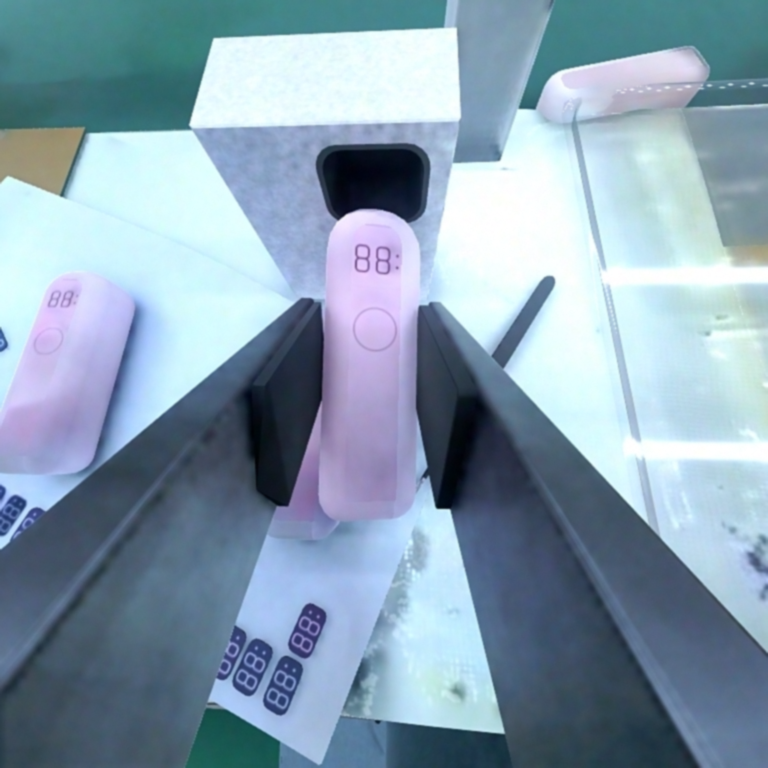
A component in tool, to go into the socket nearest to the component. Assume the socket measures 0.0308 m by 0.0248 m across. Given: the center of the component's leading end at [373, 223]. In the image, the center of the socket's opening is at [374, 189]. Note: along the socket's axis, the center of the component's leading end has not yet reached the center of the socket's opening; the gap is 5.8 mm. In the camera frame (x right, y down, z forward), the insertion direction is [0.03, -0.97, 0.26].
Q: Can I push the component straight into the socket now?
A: No. Tilt the component's tail end 12° toward the viewer, pivoting on its leading end. Turn it 13° anticlockwise, as seen from its tail end. Move the component 7.7 mm toward the viewer. Then guide it straight in.
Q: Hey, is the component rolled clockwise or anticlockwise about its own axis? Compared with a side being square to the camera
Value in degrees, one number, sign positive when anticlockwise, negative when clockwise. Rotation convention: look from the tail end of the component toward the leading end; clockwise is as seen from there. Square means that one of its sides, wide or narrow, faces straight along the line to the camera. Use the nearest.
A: -7
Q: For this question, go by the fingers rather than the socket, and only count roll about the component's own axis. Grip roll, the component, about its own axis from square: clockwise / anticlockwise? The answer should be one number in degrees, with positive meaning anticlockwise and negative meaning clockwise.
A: -8
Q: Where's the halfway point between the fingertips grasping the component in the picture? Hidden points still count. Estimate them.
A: [370, 345]
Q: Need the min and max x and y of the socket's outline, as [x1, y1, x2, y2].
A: [322, 149, 423, 220]
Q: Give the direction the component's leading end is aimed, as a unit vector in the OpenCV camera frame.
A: [0.03, -1.00, 0.05]
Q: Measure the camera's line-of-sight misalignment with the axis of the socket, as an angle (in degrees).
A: 41
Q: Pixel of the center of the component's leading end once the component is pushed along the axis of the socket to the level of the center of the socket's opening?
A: [374, 209]
